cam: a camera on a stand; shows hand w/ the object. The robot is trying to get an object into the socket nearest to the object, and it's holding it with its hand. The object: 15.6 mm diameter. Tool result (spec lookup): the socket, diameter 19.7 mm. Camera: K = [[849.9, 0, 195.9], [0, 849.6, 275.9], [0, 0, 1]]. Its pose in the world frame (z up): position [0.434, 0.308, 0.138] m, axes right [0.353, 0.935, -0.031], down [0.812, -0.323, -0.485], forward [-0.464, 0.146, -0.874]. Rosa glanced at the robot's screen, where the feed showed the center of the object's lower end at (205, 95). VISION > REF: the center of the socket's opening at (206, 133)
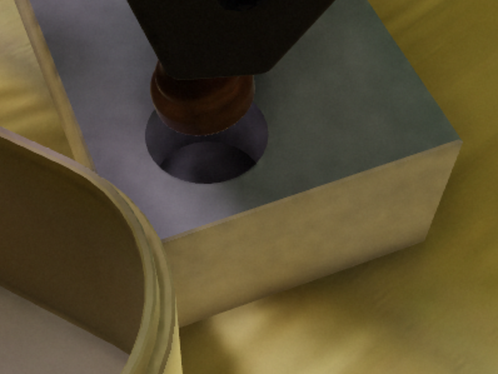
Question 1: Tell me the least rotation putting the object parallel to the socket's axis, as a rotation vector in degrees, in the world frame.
[-9, 2, 0]
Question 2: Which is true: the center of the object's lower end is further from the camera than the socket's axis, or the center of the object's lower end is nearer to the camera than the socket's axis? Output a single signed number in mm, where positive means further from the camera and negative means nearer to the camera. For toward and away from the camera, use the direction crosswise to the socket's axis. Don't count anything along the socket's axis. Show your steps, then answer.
Lower end at (205, 95), socket at (206, 133)
Gap along the axis ≈ 8.0 mm
Pushed straight in, it lands at (206, 129)
Its miss has a component of 3.9 px further from the camera
Scale that way ≈ 4.96 px/mm
Offset = 3.9 / 4.96 = 0.8 mm
=> 0.8
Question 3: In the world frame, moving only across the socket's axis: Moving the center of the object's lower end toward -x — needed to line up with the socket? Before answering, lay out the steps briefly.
Move to the right ≈ 0.0 mm, along [0.33, 0.94, 0.00]
Move further from the camera ≈ -0.8 mm, along [-0.94, 0.33, 0.00]
x: 0.0 × 0.33 + -0.8 × -0.94 = 0.8 mm
=> No
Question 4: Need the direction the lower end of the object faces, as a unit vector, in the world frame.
[0.04, 0.15, -0.99]
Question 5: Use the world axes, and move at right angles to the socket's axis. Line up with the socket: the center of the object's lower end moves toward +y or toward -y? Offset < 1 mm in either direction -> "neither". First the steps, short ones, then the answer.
Move to the right ≈ 0.0 mm, along [0.33, 0.94, 0.00]
Move further from the camera ≈ -0.8 mm, along [-0.94, 0.33, 0.00]
y: 0.0 × 0.94 + -0.8 × 0.33 = -0.3 mm
=> neither
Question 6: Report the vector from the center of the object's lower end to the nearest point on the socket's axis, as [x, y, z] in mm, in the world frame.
[0.8, -0.2, 0.0]
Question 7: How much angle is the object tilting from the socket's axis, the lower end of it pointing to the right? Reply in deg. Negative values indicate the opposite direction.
9
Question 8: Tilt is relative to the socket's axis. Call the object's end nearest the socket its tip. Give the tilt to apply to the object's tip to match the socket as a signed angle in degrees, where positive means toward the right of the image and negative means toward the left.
-9°
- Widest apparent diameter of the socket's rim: 123 px
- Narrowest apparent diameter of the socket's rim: 97 px
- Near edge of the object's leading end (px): (206, 136)
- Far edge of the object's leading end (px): (203, 57)
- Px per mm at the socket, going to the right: 6.3
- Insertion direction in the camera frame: [0.03, 0.49, 0.87]
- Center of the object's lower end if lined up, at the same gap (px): (205, 99)
